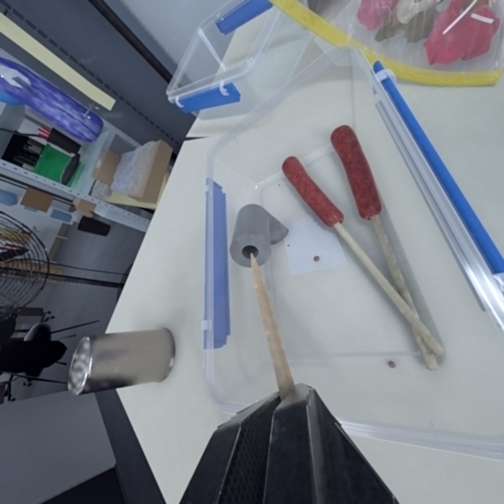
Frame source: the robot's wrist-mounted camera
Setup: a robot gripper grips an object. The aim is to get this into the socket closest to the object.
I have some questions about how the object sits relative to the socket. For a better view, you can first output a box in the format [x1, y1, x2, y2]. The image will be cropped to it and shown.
[200, 210, 300, 310]
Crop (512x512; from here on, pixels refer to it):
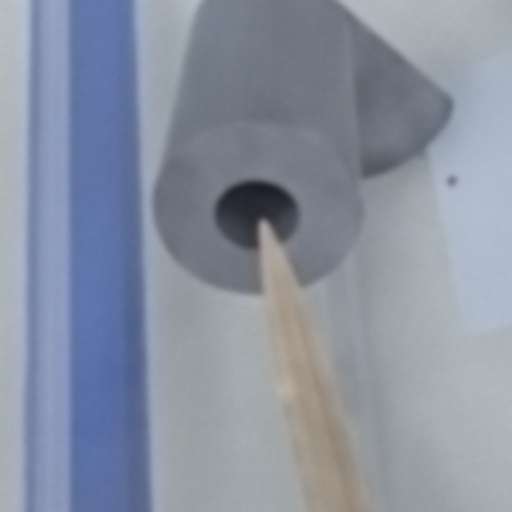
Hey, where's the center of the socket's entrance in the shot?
[257, 215]
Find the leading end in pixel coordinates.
[262, 219]
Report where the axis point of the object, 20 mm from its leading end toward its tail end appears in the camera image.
[299, 358]
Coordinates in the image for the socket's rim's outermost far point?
[254, 250]
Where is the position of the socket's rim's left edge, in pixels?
[213, 212]
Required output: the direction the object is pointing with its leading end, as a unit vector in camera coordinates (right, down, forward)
[-0.17, -0.63, 0.76]
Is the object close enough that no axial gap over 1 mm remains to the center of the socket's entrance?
no
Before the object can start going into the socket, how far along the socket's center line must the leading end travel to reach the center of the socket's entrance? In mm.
7 mm
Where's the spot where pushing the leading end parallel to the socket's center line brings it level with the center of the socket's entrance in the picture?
[265, 182]
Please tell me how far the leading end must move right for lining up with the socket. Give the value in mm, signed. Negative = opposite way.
-1
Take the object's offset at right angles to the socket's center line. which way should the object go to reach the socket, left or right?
left
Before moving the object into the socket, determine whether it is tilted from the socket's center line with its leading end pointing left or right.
left
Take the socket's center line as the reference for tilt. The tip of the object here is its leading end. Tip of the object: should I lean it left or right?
Right.
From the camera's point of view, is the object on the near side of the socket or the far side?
The near side.
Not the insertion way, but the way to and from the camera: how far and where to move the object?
5 mm farther from the camera
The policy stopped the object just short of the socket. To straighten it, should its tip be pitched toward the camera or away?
Its tip should be pitched away from the camera.
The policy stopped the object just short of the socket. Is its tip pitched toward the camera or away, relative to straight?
Its tip is pitched toward the camera.
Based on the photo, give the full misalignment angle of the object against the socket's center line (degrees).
12
